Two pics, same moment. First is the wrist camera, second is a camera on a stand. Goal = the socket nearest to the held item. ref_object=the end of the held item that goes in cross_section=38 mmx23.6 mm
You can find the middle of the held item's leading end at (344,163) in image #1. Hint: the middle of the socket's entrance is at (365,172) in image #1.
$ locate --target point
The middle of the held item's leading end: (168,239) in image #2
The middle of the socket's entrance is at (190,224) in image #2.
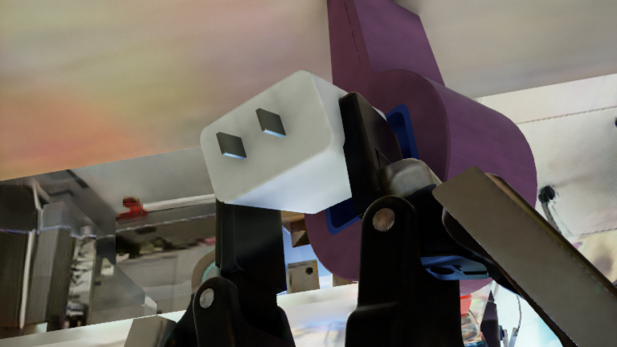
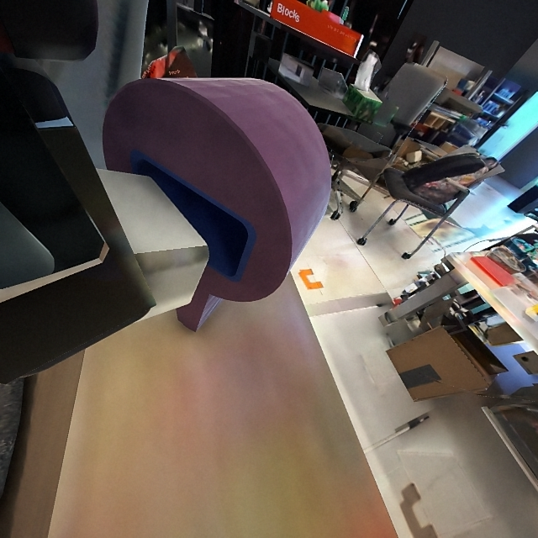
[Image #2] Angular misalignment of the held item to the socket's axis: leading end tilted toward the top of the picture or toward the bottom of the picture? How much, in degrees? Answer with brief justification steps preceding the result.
Leading end at (168,239)
10 mm back along its center line: (132,241)
If it were straight, that would be at (140,257)
The difference has a component of 18.1 px toward the top of the picture
At about 4.01 px/mm, that's 18.1 / 4.01 = 4.5 mm
Its tail end leans asin(4.5 / 10) = 27° that way, so its leading end points toward the bottom of the picture
Answer: down, 27°

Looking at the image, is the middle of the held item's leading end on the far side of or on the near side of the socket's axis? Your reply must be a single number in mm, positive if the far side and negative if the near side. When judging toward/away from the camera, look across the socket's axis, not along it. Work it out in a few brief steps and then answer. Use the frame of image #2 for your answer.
Image #2: leading end at (168,239), socket at (190,224)
Image #1: leading end at (344,163), socket at (365,172)
Let g be the gap along the axis, d the offset away from image #2's camera, and s the offset downward in image #2
s ≈ 0.0 mm
In image #2 it looks 7.9 mm out along the axis: 0.82 g + 0.57 d = 7.9
In image #1 it looks -0.4 mm across the axis (down is positive): -0.99 d + 0.1 s = -0.4
Solving: g = 9.4 mm, d = 0.4 mm
Answer: 0.4

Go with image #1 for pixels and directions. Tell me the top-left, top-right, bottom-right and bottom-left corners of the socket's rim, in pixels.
(324,167), (401,106), (416,178), (332,233)

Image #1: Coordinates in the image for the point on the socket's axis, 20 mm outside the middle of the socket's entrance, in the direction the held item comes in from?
(318,156)

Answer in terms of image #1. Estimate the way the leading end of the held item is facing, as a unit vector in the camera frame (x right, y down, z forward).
[0.50, 0.12, 0.86]

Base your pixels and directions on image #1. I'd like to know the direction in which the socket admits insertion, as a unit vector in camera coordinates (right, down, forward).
[0.81, 0.24, 0.54]

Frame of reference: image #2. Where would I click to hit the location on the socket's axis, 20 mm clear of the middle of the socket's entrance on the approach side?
(139,258)

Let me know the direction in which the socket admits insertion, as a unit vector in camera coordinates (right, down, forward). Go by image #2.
[0.45, -0.60, 0.66]

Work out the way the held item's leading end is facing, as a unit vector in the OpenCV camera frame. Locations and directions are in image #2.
[0.59, -0.18, 0.79]

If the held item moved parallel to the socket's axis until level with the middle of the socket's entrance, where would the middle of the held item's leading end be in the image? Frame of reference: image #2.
(189,225)

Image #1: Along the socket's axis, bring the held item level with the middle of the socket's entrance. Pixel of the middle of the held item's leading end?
(366,170)

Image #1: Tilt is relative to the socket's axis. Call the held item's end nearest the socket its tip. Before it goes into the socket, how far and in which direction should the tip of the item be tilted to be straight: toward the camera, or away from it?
27° toward the camera

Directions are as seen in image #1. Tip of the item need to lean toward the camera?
Yes
